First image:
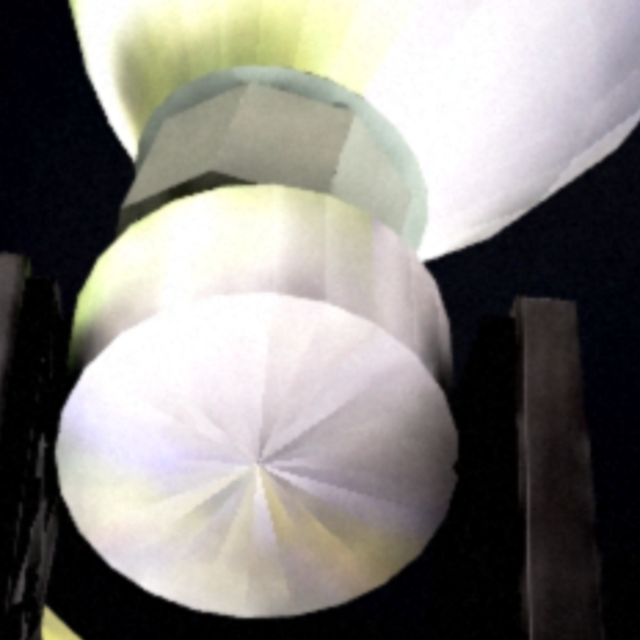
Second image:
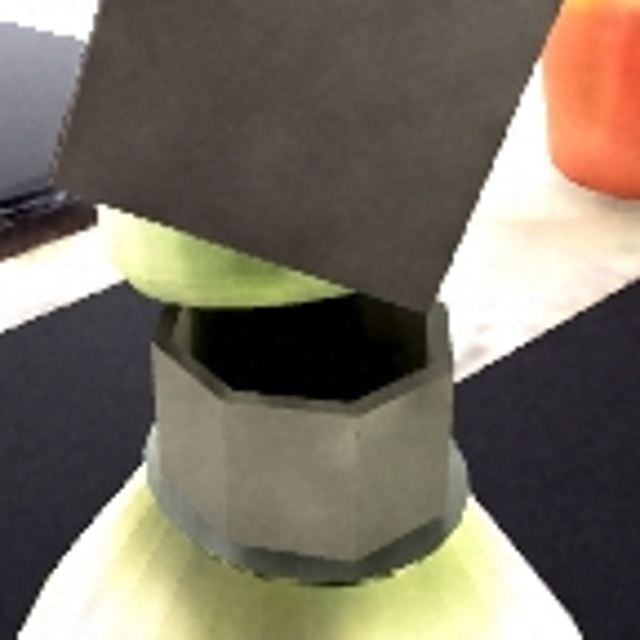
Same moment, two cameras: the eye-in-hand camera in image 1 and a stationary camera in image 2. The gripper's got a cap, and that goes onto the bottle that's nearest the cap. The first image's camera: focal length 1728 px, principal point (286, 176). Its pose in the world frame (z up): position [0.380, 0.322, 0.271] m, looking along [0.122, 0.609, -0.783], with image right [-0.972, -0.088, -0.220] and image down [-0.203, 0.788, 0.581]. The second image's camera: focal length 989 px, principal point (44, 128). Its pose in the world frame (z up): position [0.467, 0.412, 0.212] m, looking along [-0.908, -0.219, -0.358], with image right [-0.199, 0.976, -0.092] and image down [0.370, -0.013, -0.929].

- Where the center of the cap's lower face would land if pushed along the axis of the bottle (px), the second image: (291, 303)
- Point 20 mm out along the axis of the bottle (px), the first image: (173, 468)
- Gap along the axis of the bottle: 5.2 mm

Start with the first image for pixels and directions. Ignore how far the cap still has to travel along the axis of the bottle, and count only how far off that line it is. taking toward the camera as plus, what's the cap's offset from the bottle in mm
+1.3 mm

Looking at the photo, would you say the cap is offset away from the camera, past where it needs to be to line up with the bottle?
No
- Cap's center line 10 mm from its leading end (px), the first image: (259, 409)
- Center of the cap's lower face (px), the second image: (290, 247)

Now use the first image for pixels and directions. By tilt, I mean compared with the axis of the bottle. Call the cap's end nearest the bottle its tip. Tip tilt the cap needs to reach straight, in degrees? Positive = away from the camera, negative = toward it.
-12°

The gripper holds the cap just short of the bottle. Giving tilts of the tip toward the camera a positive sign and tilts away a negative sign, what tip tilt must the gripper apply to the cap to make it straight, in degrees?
+12°
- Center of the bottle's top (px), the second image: (302, 323)
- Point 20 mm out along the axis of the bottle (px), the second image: (302, 81)

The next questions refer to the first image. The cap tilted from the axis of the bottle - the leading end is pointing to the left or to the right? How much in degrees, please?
10 degrees left
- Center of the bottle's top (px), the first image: (241, 291)
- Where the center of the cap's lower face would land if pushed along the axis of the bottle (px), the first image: (276, 291)

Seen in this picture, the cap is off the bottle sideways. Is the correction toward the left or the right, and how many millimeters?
Toward the left, 2.6 mm

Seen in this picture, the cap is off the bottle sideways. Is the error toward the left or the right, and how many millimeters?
Toward the right, 2.6 mm
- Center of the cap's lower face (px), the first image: (261, 333)
